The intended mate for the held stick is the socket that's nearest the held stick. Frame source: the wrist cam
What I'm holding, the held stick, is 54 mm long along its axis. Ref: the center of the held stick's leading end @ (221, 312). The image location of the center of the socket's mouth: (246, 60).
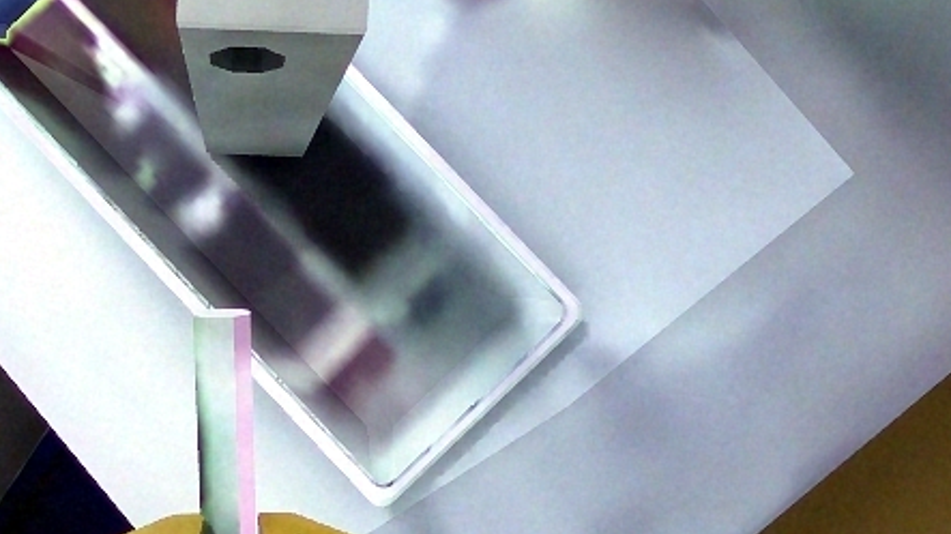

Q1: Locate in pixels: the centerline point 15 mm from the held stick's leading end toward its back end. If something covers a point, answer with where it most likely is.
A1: (225, 424)
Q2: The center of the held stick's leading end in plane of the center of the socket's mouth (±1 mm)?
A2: No
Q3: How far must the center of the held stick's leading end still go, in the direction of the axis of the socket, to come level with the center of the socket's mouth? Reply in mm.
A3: 34.5 mm
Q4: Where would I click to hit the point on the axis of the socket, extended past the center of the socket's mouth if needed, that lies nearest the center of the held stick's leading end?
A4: (236, 312)
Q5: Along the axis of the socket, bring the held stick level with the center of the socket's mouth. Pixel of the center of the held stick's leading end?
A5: (232, 53)
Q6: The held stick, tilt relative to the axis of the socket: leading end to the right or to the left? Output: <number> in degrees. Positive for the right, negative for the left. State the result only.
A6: -4
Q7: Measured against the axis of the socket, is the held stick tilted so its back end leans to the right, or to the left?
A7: Right
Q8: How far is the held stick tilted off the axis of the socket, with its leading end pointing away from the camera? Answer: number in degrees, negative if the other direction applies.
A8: -6
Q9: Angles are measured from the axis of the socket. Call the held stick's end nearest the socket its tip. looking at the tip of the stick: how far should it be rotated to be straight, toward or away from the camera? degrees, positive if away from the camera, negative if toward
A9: +6°
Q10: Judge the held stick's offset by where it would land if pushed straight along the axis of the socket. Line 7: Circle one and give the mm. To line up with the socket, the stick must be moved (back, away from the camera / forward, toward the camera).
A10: Back, away from the camera, 2.4 mm
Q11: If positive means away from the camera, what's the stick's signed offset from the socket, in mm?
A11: -2.4 mm
